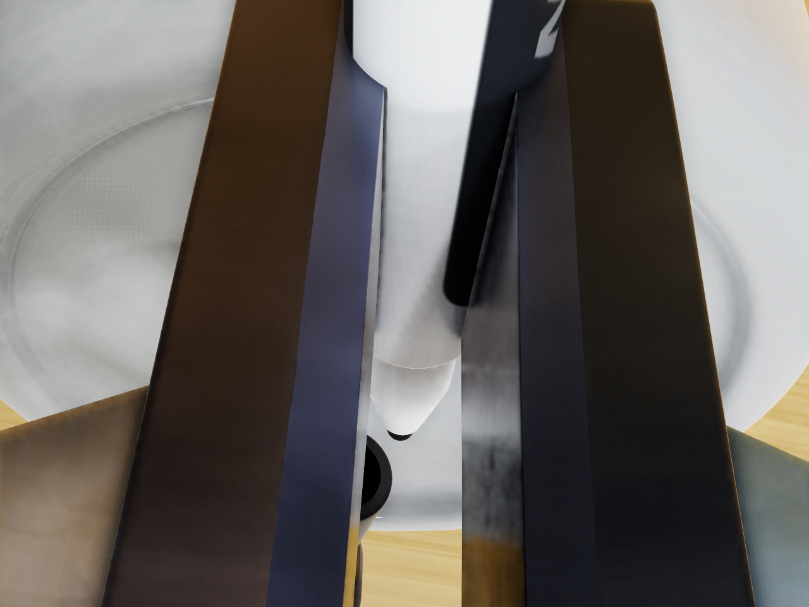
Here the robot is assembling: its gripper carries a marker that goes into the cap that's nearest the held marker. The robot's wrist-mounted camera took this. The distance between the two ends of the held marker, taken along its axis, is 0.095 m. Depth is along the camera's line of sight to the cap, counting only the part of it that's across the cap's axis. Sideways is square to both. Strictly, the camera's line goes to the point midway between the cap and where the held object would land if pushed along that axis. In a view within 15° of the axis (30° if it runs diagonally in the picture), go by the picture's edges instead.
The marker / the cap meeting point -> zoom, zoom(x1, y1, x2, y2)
zoom(200, 170, 560, 530)
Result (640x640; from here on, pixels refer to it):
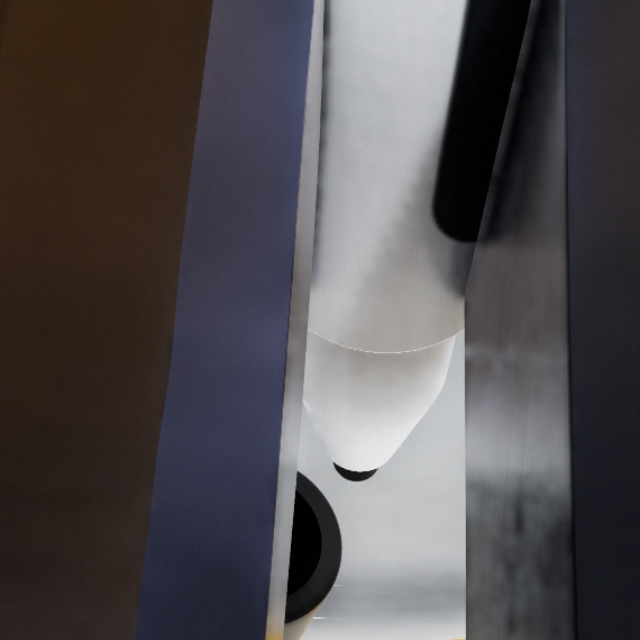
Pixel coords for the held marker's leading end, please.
(354,473)
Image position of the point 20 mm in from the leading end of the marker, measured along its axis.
(380,262)
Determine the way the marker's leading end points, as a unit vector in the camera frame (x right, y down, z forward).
[-0.06, 0.54, 0.84]
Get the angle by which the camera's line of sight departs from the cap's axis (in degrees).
28
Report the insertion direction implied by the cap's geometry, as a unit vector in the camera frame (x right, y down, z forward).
[-0.27, 0.57, 0.77]
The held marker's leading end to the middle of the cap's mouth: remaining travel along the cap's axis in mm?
5.8 mm
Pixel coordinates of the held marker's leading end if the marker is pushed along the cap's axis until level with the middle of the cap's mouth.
(325,523)
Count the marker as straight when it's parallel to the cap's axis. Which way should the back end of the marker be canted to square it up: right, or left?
It should be canted right.
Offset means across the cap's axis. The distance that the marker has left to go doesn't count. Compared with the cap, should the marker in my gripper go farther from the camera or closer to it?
It should go closer to the camera.
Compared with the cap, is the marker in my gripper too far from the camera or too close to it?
It's too far from the camera.
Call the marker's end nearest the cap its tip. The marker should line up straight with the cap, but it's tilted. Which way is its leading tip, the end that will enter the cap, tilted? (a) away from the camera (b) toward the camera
a
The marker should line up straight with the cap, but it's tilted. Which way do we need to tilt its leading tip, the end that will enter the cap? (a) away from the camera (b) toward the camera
b
